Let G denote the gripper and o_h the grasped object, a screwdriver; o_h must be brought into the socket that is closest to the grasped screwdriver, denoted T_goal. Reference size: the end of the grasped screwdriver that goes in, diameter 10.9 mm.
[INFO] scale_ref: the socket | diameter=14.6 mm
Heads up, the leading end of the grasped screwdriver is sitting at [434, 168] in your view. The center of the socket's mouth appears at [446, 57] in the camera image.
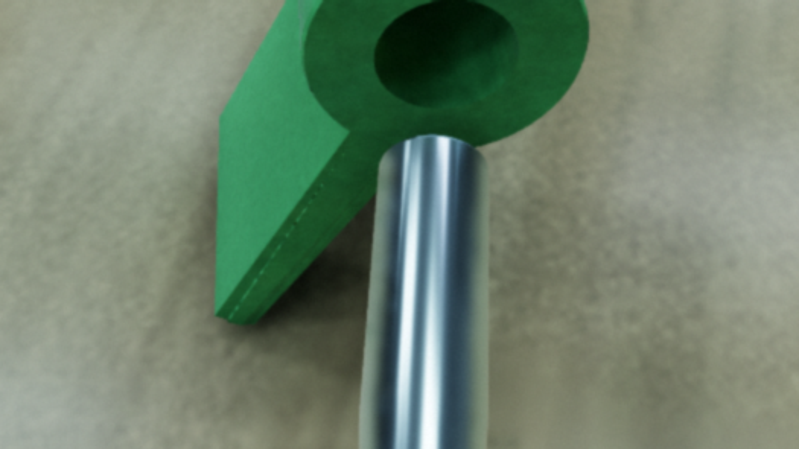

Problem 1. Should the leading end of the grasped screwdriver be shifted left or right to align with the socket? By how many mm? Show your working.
Leading end at [434, 168], socket at [446, 57]
Gap along the axis ≈ 10.4 mm
Pushed straight in, it lands at [423, 92]
Its miss has a component of 27.7 px left
Scale that way ≈ 9.85 px/mm
Offset = 27.7 / 9.85 = 2.8 mm
Answer: Right, 2.8 mm
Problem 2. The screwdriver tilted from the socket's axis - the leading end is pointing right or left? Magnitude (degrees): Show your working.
Leading end at [434, 168]
20 mm back along its center line: [427, 348]
If it were straight, that would be at [457, 343]
The difference has a component of 30.3 px left
At about 11.52 px/mm, that's 30.3 / 11.52 = 2.6 mm
Its tail end leans asin(2.6 / 20) = 7° that way, so its leading end points right
Answer: Right, 7°
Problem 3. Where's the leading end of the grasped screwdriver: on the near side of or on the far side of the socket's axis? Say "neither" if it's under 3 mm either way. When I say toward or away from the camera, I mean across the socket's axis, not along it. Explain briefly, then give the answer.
Leading end at [434, 168], socket at [446, 57]
Gap along the axis ≈ 10.4 mm
Pushed straight in, it lands at [423, 92]
Its miss has a component of 31.2 px to the far side
Scale that way ≈ 7.16 px/mm
Offset = 31.2 / 7.16 = 4.4 mm
Answer: Far side
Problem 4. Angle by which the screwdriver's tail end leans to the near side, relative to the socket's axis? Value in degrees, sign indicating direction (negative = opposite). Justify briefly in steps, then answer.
If it were straight, the screwdriver would be seen about 49° from end-on
It's seen about 51° from end-on
Its tail end leans 51 - 49 = 2° to the far side, so its leading end points to the near side
Answer: -2
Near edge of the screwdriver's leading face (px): [428, 131]
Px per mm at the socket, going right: 10.0
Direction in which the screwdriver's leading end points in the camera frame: [0.02, -0.84, 0.54]
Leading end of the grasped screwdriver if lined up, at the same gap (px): [458, 134]
